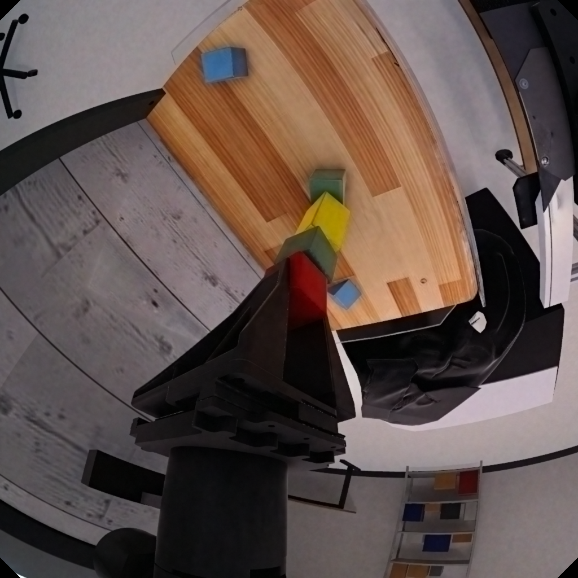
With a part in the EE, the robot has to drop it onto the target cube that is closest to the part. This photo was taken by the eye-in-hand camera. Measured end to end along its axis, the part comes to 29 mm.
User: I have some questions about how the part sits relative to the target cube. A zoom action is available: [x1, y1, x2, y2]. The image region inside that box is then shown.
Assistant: [240, 210, 370, 340]
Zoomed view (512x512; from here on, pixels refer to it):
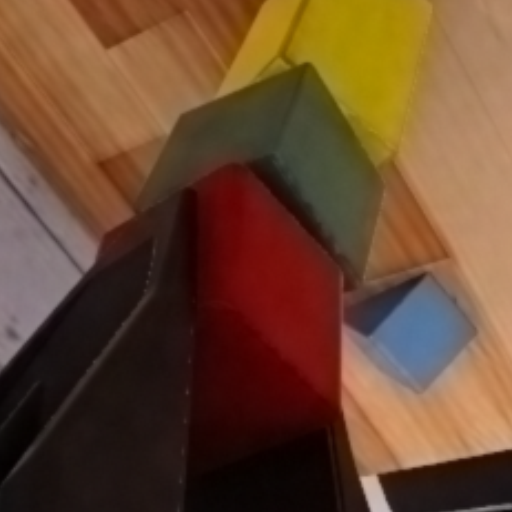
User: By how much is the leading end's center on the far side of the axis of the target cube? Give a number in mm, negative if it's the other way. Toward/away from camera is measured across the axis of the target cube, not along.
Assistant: -1.4
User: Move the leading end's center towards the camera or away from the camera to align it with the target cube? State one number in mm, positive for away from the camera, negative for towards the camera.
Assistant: 1.4
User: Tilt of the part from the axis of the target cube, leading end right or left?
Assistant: Left
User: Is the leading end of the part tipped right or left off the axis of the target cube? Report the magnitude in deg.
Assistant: 10° left
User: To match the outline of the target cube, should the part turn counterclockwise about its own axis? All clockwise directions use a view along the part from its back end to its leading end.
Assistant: No
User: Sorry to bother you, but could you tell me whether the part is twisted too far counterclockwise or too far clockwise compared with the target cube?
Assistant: Counterclockwise
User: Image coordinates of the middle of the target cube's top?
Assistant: (245, 249)
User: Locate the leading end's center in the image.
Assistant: (221, 256)
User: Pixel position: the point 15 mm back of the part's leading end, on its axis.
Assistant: (213, 324)
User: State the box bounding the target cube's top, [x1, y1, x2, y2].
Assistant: [126, 152, 365, 332]
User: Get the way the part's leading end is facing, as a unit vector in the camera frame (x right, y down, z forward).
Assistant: [0.10, -0.72, 0.69]
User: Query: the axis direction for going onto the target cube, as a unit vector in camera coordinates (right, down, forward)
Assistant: [0.28, -0.68, 0.68]
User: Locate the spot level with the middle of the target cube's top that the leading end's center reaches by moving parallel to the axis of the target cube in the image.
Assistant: (229, 236)
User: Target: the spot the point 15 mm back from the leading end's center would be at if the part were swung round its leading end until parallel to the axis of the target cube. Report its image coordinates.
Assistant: (195, 320)
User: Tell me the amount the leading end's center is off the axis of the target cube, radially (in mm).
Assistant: 3.5
